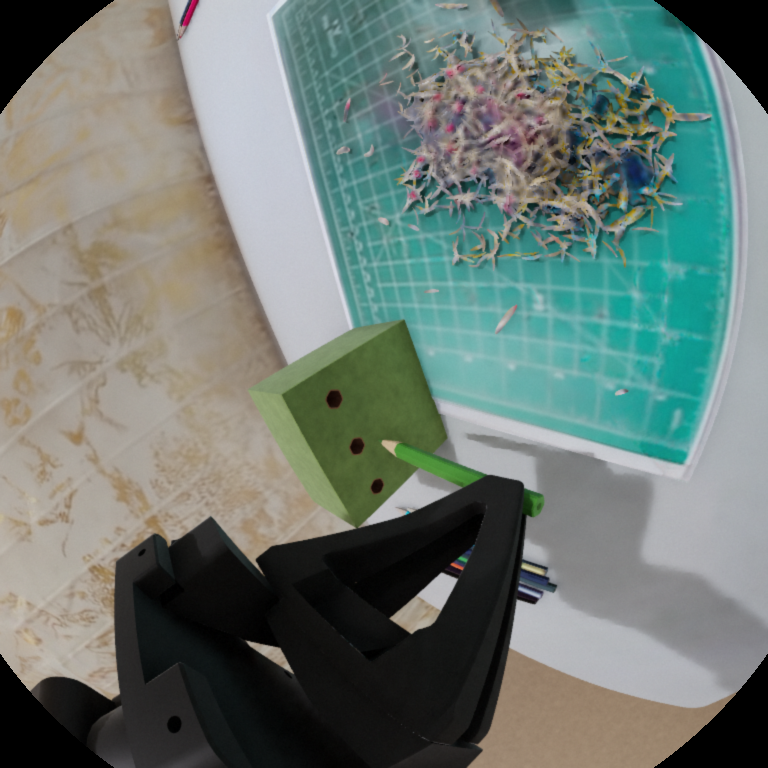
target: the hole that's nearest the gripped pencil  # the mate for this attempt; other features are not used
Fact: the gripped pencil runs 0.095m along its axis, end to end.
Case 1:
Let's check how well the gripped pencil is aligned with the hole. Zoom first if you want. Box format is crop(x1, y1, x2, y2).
crop(330, 390, 430, 490)
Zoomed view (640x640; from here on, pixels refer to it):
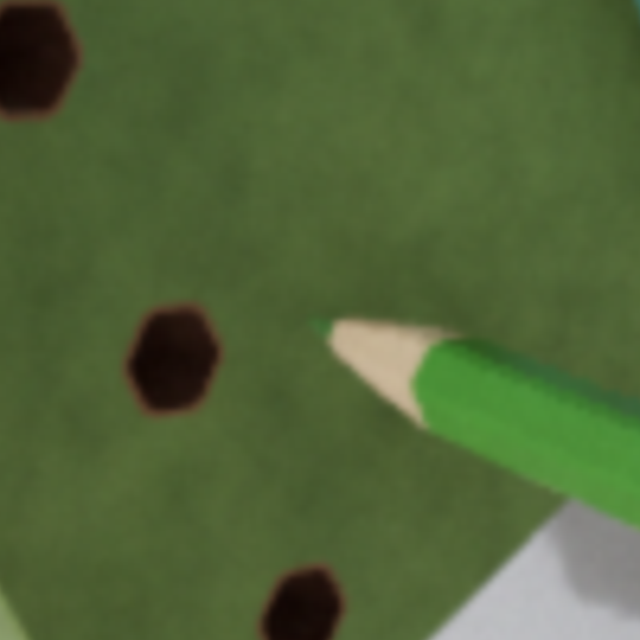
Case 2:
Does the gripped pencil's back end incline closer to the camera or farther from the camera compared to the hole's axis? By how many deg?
closer, 7°
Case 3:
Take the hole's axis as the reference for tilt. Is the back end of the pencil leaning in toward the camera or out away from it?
toward
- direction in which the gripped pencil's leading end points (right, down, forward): [-0.54, -0.09, 0.84]
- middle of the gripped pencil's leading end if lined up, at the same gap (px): (234, 378)
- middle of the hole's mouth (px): (174, 360)
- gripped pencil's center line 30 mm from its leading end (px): (535, 418)
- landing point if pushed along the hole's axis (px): (249, 305)
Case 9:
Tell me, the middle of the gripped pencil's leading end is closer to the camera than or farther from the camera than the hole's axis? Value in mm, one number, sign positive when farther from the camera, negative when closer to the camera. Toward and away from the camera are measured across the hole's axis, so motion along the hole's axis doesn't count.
+6.3
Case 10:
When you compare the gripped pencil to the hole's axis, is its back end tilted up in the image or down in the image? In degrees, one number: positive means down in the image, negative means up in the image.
+6
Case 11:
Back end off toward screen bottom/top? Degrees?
Toward screen bottom, 6°
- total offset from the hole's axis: 8.8 mm
